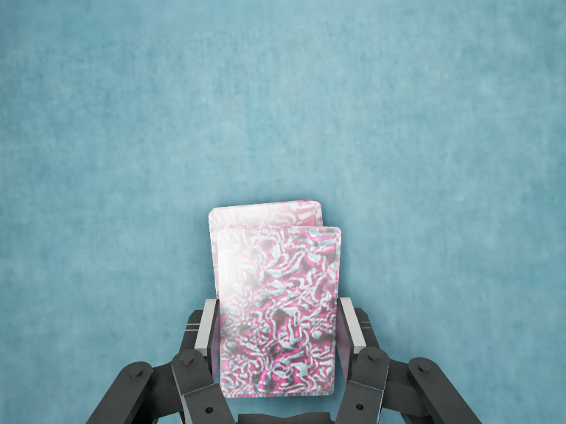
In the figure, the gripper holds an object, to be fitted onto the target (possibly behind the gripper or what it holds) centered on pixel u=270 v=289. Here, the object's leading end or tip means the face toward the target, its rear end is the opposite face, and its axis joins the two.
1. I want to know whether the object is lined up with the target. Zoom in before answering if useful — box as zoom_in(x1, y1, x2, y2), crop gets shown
zoom_in(130, 74, 480, 424)
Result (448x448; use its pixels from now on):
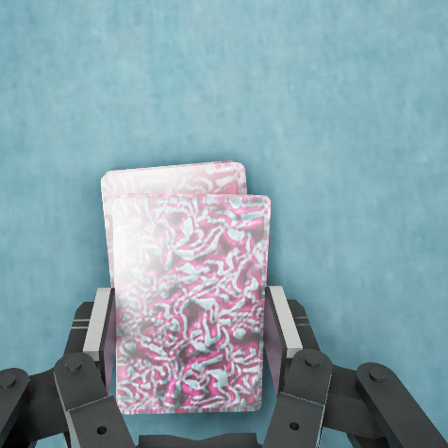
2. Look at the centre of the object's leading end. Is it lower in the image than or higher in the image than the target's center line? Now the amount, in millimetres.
Lower, 9.0 mm
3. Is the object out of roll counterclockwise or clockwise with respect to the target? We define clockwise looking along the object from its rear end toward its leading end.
Clockwise
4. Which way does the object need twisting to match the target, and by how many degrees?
Counterclockwise, 7°
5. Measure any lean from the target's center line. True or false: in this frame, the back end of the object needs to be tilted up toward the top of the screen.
True
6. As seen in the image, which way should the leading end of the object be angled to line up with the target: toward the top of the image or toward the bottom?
bottom
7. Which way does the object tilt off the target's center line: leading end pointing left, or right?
Left
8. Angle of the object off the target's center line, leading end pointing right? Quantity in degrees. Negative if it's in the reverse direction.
-6
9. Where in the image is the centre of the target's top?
(180, 275)
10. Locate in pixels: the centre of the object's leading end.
(190, 305)
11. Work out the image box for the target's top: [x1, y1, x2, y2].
[100, 160, 261, 387]
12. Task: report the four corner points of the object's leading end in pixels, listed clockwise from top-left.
(115, 192), (270, 194), (258, 407), (116, 407)
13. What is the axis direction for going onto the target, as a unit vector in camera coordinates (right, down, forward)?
[0.05, -0.03, 1.00]
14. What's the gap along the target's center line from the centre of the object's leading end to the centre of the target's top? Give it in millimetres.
Hard to tell from nearly end-on: probably 2 to 24 mm. A side view would settle it.
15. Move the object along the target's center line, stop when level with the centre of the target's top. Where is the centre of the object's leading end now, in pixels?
(192, 296)
